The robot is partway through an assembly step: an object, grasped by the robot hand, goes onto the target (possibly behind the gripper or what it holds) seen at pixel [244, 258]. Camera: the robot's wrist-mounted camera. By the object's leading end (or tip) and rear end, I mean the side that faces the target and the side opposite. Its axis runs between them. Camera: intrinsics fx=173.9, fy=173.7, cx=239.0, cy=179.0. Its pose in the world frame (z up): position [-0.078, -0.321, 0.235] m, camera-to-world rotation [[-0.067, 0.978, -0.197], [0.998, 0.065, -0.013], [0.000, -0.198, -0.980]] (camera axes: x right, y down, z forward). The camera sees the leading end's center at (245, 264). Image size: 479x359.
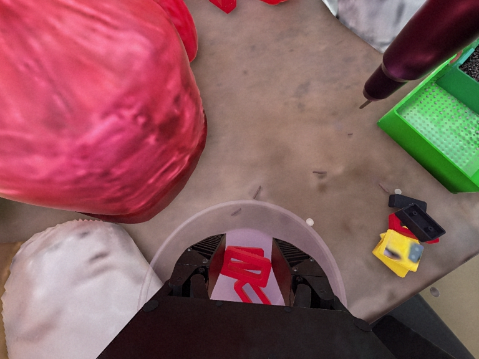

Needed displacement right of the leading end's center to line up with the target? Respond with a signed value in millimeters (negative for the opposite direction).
-0.2
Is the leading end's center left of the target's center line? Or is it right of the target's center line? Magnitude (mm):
0.2 mm right
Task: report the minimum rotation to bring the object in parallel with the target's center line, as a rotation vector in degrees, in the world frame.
[-2, -7, 0]
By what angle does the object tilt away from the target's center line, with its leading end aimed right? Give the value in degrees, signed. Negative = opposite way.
2
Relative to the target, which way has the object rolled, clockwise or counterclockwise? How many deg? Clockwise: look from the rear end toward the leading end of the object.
13° clockwise
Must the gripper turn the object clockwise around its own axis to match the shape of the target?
No
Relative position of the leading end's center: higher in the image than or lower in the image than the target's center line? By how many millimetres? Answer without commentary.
3.1 mm higher
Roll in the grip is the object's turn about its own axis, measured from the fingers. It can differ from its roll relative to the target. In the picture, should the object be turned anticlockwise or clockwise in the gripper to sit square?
anticlockwise
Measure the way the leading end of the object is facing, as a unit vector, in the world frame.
[-0.13, 0.03, -0.99]
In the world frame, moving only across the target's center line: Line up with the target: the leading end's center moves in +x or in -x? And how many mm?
3.1 mm +x
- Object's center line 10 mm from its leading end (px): (245, 268)
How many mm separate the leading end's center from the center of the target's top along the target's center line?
Can't tell exactly from nearly end-on: probably 24 to 47 mm. A side view would help.
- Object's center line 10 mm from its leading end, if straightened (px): (246, 266)
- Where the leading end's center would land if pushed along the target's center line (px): (244, 256)
